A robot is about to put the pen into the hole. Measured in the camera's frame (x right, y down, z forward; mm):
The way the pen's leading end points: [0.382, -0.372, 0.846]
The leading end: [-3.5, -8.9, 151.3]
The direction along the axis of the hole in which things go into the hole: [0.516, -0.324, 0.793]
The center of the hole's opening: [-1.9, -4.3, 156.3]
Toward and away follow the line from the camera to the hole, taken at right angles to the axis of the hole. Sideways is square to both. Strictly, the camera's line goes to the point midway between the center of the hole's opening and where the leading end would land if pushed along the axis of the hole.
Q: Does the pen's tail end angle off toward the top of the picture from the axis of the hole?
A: no
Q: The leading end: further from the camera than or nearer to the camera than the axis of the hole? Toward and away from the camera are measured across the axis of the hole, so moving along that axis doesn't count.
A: nearer
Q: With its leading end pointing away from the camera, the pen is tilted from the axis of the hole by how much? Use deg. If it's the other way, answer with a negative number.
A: 6
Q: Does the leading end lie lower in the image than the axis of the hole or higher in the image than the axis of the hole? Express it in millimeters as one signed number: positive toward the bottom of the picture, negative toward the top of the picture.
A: -5
